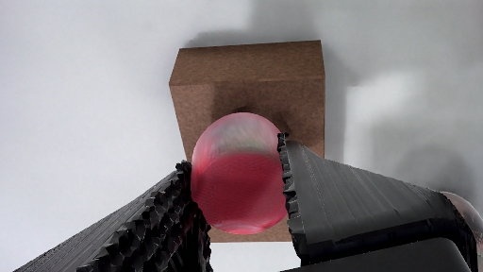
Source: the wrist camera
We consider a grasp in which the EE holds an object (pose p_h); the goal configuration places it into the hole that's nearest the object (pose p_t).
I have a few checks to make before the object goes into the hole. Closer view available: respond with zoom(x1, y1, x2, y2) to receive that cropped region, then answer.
zoom(150, 0, 380, 230)
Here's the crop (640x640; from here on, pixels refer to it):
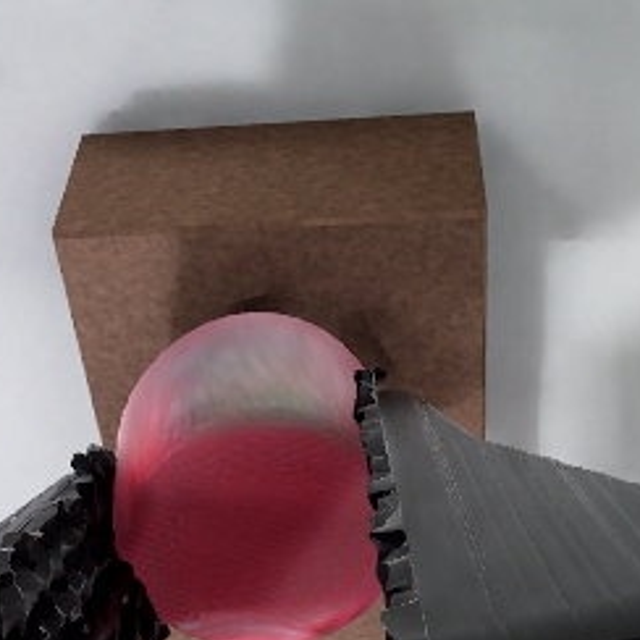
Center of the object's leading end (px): [251, 444]
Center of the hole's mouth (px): [280, 419]
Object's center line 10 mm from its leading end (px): [258, 514]
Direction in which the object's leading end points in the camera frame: [-0.07, -0.65, 0.75]
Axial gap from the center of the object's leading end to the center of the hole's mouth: 14 mm
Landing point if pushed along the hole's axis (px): [259, 358]
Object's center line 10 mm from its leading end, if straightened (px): [244, 513]
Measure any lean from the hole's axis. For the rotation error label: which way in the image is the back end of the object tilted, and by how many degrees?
Right, 7.7°
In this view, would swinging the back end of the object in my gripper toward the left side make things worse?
No
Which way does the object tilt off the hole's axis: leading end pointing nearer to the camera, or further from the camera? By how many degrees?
0.3 degrees nearer
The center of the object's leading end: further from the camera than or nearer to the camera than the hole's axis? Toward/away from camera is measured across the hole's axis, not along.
Nearer
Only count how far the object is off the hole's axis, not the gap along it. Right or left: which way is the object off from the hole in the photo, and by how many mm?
Left, 3 mm
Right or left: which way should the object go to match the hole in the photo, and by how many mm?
Right, 3 mm
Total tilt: 7.7 degrees
